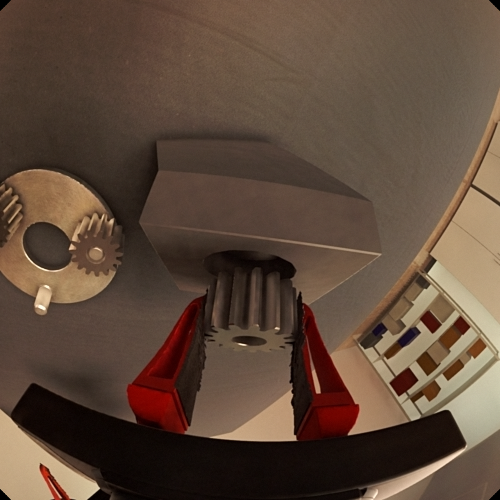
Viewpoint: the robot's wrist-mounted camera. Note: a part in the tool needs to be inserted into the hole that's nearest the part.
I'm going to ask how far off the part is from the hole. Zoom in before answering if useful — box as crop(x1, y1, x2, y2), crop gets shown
crop(160, 210, 330, 380)
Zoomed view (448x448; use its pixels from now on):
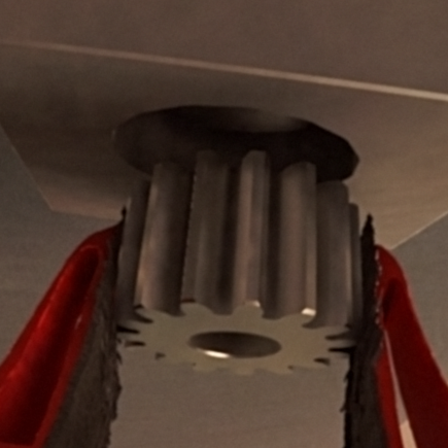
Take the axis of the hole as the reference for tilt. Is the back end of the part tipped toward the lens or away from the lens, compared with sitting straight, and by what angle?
Toward the lens, 12.8°
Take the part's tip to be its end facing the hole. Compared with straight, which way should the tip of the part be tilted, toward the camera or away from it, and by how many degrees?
Toward the camera, 12.8°
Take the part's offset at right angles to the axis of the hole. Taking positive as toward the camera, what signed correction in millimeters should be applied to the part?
+3.1 mm
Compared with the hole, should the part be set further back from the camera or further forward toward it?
Further forward
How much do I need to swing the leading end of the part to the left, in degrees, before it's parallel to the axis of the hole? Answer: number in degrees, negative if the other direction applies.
-1.2
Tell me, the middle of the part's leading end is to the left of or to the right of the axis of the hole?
Right
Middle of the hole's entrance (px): [234, 159]
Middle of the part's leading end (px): [242, 212]
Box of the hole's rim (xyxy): [112, 105, 358, 196]
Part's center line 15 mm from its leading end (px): [237, 288]
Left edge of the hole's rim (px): [111, 146]
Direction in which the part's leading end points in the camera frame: [0.06, -0.78, 0.62]
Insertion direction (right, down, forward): [0.09, -0.90, 0.43]
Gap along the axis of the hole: 9.3 mm
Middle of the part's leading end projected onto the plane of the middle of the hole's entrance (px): [247, 165]
